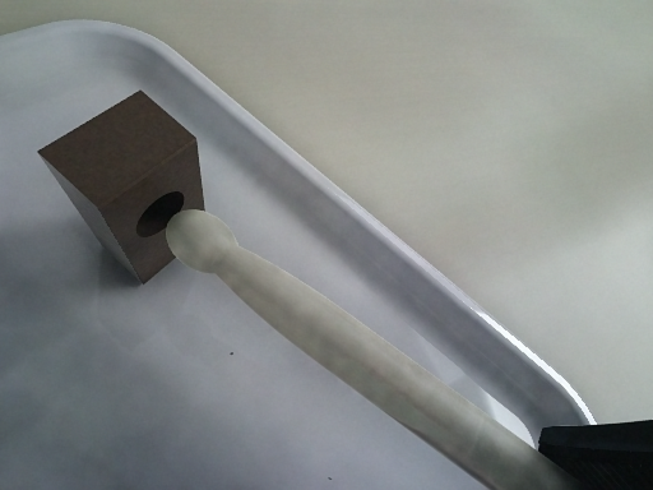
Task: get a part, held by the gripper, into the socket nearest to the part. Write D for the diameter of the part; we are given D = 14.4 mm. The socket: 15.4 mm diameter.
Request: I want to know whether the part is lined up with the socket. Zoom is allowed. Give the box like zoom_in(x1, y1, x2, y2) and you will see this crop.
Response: zoom_in(110, 110, 390, 390)
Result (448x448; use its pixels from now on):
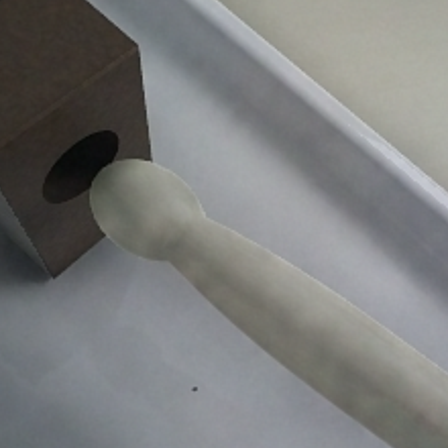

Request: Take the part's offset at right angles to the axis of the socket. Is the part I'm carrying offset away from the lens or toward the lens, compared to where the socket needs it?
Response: It's offset toward the lens.

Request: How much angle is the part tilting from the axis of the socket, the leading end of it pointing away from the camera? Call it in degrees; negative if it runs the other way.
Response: -1

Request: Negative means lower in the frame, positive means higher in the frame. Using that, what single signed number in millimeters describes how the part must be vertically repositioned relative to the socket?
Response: -1.0 mm

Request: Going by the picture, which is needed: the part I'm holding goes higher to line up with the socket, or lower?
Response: lower
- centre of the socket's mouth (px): (82, 167)
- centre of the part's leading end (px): (99, 175)
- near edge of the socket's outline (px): (65, 152)
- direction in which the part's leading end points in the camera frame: [-0.81, -0.58, 0.07]

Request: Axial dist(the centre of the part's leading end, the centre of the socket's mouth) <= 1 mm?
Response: no
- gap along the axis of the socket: 4.0 mm
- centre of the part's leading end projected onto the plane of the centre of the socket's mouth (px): (82, 159)
